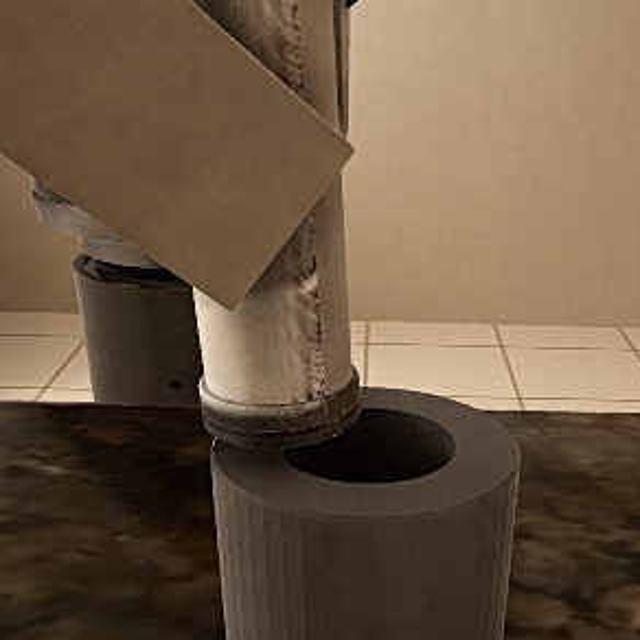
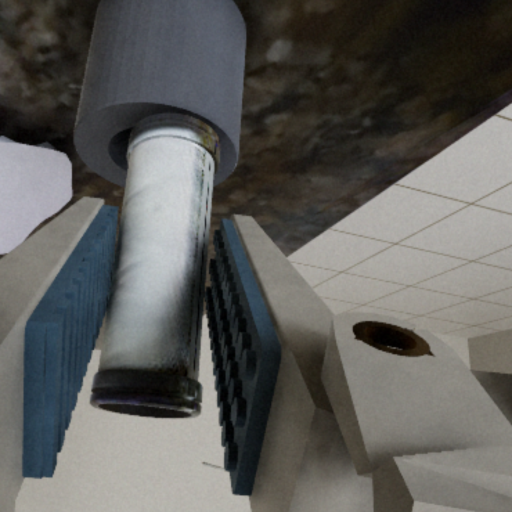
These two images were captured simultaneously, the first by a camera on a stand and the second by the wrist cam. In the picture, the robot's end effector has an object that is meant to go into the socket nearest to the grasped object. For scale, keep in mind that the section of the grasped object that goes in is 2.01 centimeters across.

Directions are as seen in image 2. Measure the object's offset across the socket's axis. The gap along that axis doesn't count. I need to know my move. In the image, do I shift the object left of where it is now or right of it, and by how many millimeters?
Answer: Left of it, 4.1 mm

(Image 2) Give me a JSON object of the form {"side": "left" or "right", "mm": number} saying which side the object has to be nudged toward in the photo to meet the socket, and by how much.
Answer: {"side": "left", "mm": 4.1}

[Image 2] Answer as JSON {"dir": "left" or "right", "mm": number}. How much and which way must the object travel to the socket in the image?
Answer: {"dir": "left", "mm": 4.1}

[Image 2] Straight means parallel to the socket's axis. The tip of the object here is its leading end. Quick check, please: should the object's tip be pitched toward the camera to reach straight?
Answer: Yes

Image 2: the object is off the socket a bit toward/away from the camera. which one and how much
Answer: toward, 10.3 mm

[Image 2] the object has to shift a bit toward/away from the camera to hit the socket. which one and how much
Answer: away, 10.3 mm
